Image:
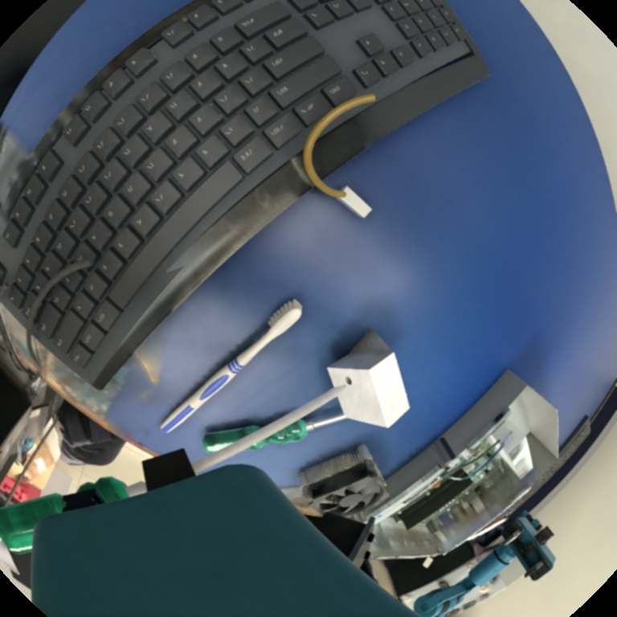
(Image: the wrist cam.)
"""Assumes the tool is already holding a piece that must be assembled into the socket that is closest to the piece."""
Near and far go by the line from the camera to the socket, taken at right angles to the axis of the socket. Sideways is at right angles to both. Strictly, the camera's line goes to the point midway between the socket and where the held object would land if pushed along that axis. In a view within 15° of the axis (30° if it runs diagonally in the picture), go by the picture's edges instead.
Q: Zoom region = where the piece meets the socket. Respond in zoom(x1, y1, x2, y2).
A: zoom(300, 330, 400, 430)
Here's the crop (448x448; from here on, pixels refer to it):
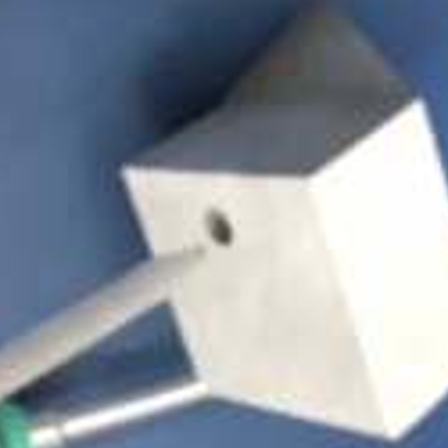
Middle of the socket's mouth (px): (218, 226)
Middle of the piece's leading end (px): (204, 249)
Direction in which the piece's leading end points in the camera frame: [0.74, -0.24, 0.63]
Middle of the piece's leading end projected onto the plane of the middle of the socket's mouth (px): (238, 226)

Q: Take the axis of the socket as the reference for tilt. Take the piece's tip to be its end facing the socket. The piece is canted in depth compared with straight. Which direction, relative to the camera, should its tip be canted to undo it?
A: Toward the camera

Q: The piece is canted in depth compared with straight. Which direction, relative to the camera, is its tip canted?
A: Away from the camera

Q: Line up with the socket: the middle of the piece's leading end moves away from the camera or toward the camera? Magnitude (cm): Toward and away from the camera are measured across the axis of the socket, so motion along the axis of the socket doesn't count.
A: Away, 0.50 cm
